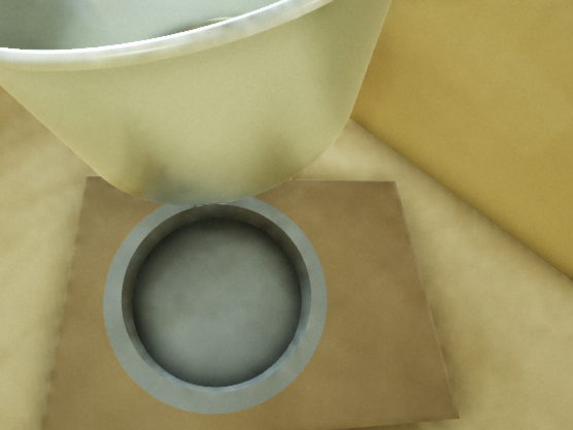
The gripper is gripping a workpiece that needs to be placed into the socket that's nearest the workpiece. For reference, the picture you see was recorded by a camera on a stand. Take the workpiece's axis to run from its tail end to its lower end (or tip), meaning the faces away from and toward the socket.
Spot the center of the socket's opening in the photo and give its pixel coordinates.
[219, 287]
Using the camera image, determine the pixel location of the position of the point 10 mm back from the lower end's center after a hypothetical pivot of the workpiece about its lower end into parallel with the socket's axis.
[212, 49]
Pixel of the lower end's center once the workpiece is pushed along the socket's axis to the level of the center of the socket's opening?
[215, 199]
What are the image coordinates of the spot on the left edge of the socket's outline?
[121, 289]
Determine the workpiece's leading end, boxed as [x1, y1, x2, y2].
[87, 24, 350, 210]
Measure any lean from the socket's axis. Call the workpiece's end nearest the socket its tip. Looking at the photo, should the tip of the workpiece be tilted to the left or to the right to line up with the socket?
To the left.
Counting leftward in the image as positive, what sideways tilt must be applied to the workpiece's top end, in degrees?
-12°
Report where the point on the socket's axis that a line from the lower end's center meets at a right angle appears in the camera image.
[220, 237]
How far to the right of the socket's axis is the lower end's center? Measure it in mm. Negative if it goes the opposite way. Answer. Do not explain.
-1.0
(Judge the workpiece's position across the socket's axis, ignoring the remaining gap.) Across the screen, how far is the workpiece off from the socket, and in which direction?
1.0 mm to the left
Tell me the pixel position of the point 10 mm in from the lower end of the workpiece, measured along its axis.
[200, 45]
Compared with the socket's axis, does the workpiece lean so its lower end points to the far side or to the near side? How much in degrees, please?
6° to the near side
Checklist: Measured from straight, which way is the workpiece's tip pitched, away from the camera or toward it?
The tip is pitched 6° toward the camera.
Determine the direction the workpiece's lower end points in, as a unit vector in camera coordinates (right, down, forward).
[0.12, 0.42, 0.90]
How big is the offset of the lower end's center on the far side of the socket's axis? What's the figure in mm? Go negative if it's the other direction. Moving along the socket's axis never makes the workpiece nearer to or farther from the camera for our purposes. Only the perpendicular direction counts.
+30.4
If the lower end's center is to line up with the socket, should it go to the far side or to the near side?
near side
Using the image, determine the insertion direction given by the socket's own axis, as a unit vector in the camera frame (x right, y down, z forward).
[-0.10, 0.34, 0.93]
